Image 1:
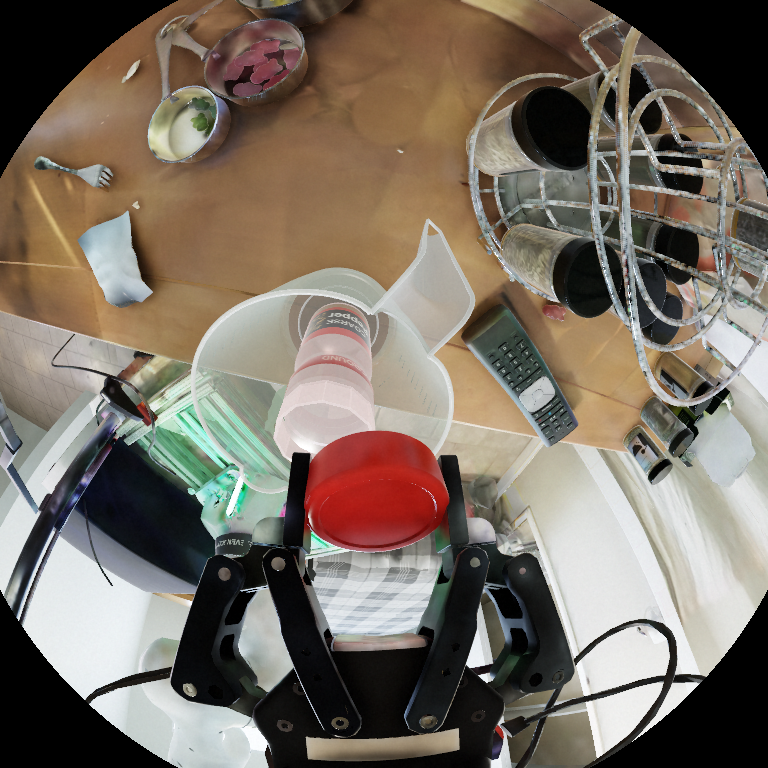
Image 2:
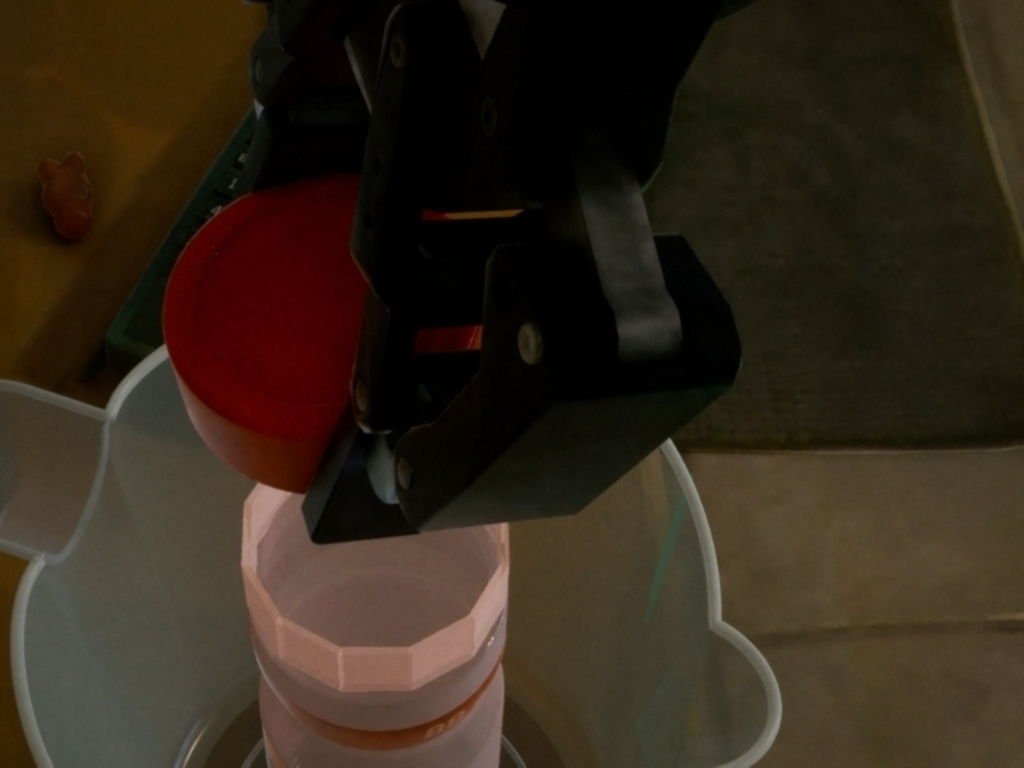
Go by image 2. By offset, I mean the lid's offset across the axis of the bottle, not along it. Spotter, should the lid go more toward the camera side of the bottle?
Yes

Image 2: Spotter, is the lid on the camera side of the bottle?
No

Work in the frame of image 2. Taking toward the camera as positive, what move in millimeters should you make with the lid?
21.7 mm

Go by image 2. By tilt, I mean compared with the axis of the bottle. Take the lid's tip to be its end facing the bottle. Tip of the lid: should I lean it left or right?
Left.

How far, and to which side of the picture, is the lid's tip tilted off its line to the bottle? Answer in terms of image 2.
5° to the right

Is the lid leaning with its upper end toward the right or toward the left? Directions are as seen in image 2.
Its upper end is leaning toward the left.

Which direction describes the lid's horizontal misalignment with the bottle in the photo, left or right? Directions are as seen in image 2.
Left

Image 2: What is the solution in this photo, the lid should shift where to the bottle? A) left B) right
B

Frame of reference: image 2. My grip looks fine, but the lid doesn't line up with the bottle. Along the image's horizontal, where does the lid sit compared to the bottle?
To the left of it.
